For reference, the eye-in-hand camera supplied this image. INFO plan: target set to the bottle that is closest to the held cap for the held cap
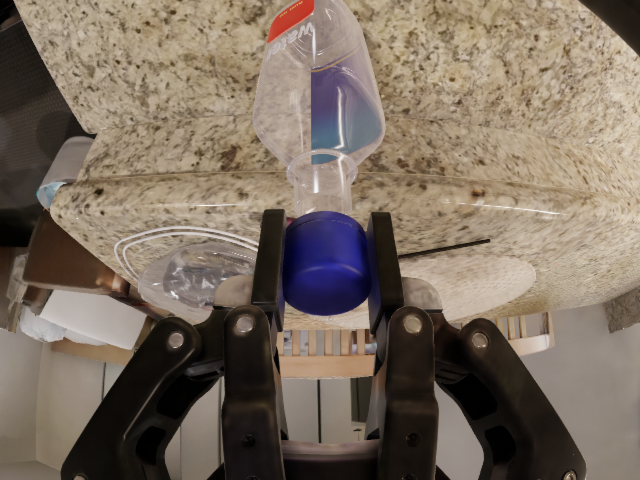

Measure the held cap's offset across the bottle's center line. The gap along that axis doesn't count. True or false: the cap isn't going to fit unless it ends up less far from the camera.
False
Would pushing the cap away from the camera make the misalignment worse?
No
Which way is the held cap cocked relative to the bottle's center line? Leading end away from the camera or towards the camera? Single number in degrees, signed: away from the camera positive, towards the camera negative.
+17.5
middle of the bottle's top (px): [322, 209]
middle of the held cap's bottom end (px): [324, 242]
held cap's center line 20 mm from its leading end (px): [325, 286]
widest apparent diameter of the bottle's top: 59 px
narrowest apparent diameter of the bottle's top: 32 px
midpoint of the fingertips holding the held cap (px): [324, 227]
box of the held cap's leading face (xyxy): [282, 210, 366, 268]
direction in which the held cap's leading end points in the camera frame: [-0.01, -0.72, 0.70]
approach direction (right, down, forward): [-0.02, -0.89, 0.45]
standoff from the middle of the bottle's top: 21.6 mm
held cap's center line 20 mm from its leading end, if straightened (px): [325, 294]
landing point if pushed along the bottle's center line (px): [323, 193]
